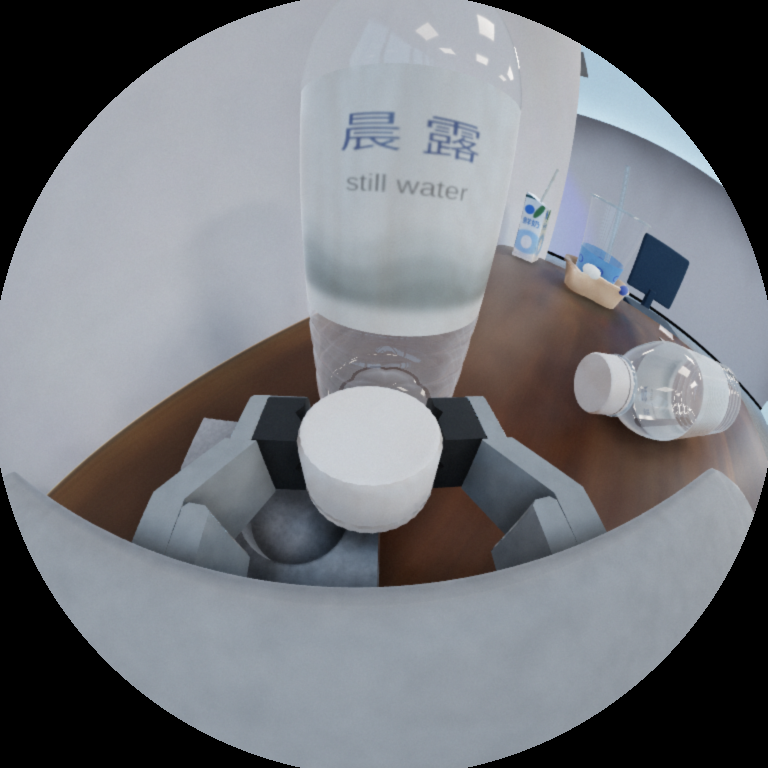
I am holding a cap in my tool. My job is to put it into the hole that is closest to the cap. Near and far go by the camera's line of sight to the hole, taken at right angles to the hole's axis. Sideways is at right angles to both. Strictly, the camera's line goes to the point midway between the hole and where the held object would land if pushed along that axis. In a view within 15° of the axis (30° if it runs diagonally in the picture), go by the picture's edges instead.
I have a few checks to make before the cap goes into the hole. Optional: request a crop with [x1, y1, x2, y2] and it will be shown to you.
[170, 300, 600, 730]
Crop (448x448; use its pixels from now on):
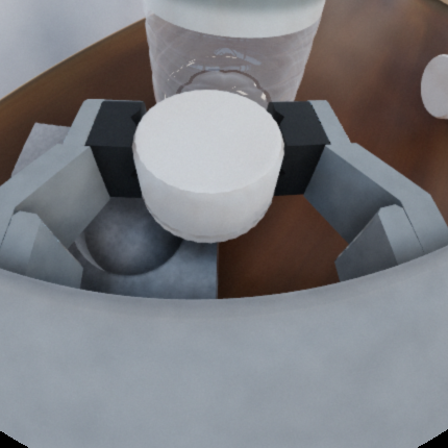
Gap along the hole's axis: 9 mm
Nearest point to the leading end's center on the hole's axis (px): (117, 203)
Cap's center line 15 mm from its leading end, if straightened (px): (208, 152)
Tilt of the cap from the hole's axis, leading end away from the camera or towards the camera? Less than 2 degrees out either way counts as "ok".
Towards
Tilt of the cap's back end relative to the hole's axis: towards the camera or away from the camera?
Away
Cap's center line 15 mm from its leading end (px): (208, 142)
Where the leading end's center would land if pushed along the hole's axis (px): (207, 200)
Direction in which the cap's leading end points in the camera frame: [-0.05, 0.82, 0.57]
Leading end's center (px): (207, 185)
